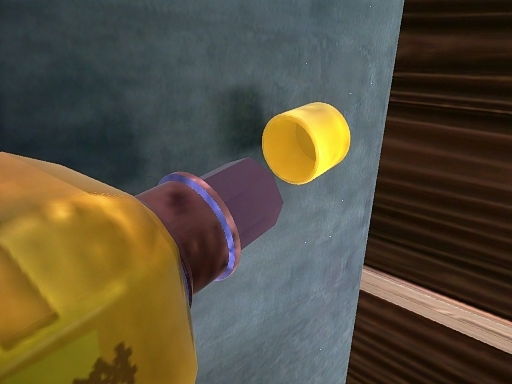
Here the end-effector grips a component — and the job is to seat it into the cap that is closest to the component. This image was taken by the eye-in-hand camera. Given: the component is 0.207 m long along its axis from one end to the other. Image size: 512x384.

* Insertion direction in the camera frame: [0.66, -0.37, 0.66]

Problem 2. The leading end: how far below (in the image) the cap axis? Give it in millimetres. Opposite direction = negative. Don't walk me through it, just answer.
7.3

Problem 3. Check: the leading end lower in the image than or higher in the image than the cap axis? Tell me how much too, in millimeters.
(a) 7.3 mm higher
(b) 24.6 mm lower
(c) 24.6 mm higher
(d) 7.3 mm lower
d
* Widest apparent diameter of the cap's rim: 64 px
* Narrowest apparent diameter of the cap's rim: 48 px
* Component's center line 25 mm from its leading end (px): (192, 228)
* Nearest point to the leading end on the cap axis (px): (223, 183)
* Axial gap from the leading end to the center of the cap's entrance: 36.4 mm
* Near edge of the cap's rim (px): (311, 138)
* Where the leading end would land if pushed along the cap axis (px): (316, 157)

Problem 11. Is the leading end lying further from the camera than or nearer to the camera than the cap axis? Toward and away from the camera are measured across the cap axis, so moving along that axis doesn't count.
Nearer

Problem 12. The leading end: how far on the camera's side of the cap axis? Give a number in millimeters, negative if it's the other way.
11.0
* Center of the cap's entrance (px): (288, 151)
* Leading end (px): (252, 193)
